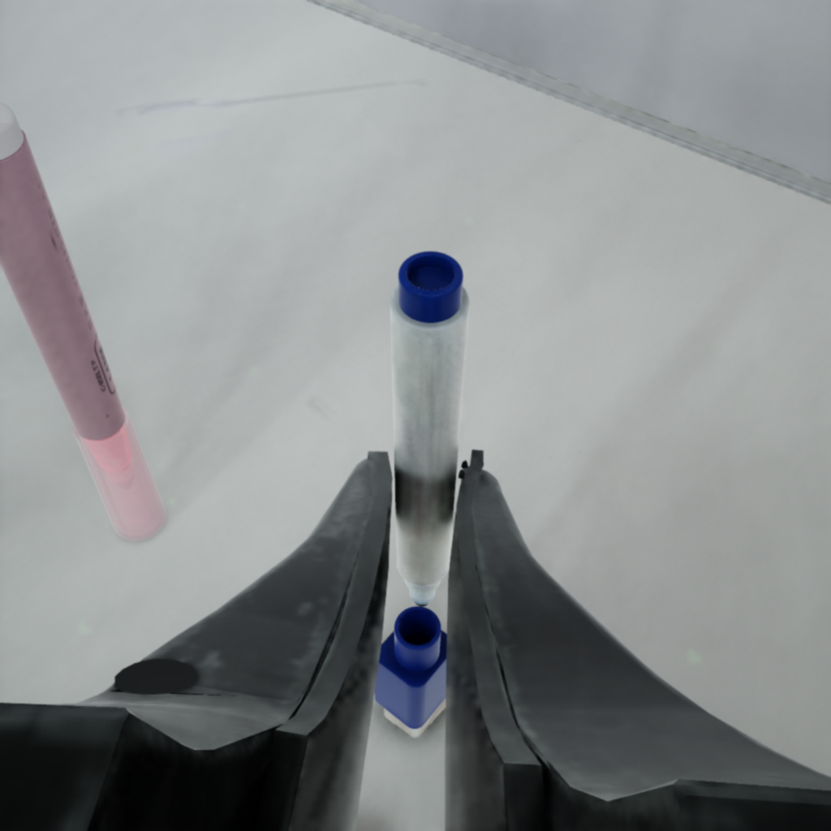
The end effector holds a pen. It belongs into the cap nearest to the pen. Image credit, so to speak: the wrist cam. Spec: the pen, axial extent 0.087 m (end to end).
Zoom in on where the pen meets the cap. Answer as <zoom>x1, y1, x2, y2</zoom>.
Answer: <zoom>310, 490, 500, 680</zoom>
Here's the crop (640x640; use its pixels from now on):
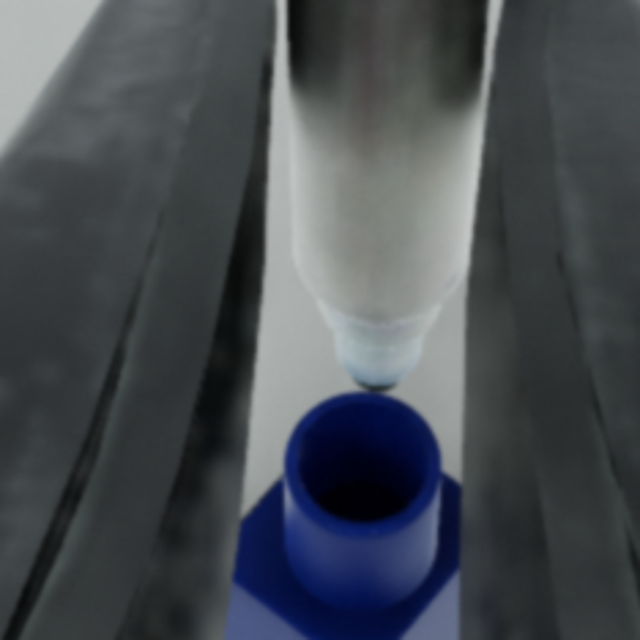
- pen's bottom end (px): (377, 375)
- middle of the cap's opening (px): (362, 460)
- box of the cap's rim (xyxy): [298, 401, 428, 521]
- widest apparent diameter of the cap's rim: 130 px
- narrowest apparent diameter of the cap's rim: 119 px
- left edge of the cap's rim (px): (297, 458)
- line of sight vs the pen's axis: 25°
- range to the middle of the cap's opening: 18.4 cm
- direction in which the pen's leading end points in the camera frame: [-0.01, 0.60, 0.80]
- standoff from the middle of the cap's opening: 4.6 mm
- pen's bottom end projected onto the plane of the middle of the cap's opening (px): (376, 412)
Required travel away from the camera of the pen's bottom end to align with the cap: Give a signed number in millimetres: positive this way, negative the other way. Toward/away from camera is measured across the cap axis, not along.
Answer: -3.0
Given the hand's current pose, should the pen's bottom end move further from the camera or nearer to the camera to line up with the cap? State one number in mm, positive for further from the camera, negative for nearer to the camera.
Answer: -3.0
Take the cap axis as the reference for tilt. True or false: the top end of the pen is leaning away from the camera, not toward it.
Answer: False
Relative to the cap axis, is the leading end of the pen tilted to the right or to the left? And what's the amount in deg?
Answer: 0°
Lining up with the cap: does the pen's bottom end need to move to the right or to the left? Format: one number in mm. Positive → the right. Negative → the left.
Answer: -0.7
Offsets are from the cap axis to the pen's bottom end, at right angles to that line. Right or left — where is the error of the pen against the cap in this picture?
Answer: Right
